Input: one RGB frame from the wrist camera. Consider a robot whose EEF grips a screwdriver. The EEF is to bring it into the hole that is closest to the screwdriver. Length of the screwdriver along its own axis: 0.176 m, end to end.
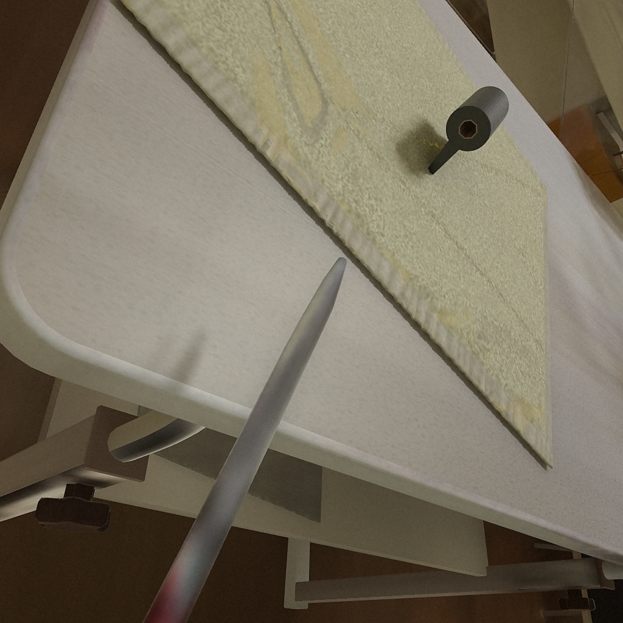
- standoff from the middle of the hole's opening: 155.4 mm
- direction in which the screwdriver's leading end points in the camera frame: [0.35, -0.67, 0.66]
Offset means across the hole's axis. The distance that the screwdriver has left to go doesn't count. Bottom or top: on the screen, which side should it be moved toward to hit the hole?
bottom
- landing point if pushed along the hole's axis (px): x=471, y=122
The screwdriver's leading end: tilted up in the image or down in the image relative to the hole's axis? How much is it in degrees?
12° up
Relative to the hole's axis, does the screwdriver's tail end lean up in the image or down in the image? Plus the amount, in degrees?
12° down
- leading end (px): x=342, y=260
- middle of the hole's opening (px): x=467, y=129
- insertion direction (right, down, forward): [0.43, -0.49, 0.76]
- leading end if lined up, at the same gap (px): x=337, y=270
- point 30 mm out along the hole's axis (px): x=452, y=146
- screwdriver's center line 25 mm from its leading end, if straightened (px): x=300, y=305
